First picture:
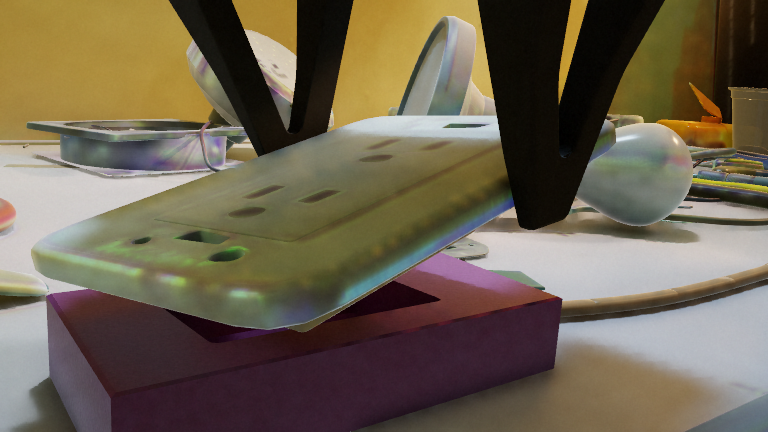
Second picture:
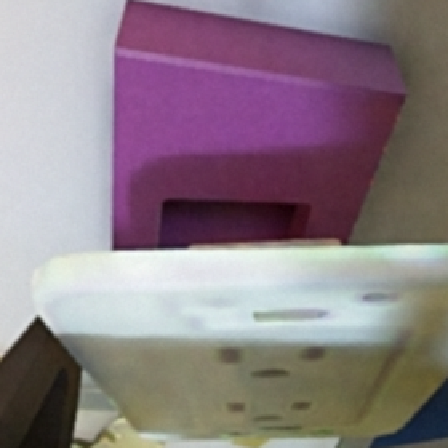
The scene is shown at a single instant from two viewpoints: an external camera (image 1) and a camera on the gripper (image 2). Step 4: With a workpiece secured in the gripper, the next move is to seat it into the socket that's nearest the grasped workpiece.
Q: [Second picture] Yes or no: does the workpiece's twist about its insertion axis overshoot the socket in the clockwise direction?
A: No

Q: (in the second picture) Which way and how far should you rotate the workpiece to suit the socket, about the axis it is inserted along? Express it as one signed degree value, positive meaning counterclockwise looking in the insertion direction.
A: -11°

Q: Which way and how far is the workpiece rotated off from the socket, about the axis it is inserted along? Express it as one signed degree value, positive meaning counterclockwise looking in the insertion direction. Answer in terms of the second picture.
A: +11°

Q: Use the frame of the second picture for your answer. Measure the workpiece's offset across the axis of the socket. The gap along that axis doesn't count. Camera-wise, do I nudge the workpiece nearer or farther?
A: farther

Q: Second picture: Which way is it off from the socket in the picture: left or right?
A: Right

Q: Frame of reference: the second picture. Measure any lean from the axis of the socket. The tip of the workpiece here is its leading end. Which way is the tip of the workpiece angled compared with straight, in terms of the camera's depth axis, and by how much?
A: Toward the camera, 14°

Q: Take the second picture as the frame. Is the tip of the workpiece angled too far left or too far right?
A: Too far right

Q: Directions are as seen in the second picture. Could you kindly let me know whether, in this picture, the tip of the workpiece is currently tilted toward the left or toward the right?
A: The tip is tilted toward the right.
